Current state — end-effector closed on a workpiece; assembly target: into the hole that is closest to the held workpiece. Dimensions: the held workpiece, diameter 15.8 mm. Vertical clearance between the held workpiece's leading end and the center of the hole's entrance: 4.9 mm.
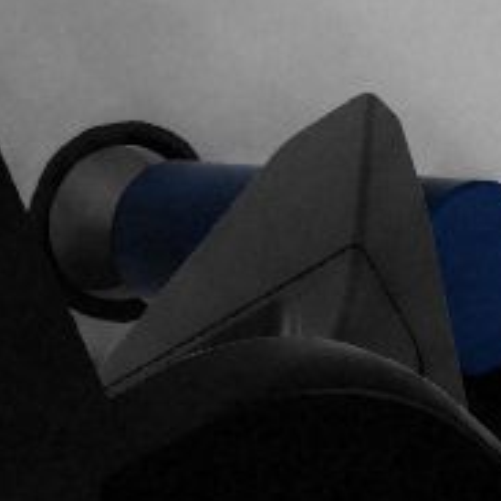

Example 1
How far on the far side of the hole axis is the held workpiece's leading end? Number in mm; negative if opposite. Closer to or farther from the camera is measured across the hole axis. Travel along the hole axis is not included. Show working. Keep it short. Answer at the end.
Leading end at (173, 233), hole at (124, 223)
Gap along the axis ≈ 4.9 mm
Pushed straight in, it lands at (156, 229)
Its miss has a component of 32.6 px away from the camera
Scale that way ≈ 8.51 px/mm
Offset = 32.6 / 8.51 = 3.8 mm
Answer: +3.8
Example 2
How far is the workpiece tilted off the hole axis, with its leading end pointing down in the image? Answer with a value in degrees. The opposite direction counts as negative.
+3
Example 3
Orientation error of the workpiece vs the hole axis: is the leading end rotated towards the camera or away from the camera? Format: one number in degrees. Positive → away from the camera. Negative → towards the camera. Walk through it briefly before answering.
If it were straight, the workpiece would be seen about 24° from end-on
It's seen about 31° from end-on
Its back end leans 31 - 24 = 7° away from the camera, so its leading end points towards the camera
Answer: -7
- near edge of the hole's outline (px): (51, 203)
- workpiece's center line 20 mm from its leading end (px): (279, 248)
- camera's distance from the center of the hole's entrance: 17.0 cm
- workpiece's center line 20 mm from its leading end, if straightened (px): (255, 255)
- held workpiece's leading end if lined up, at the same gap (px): (141, 227)
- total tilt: 8 degrees
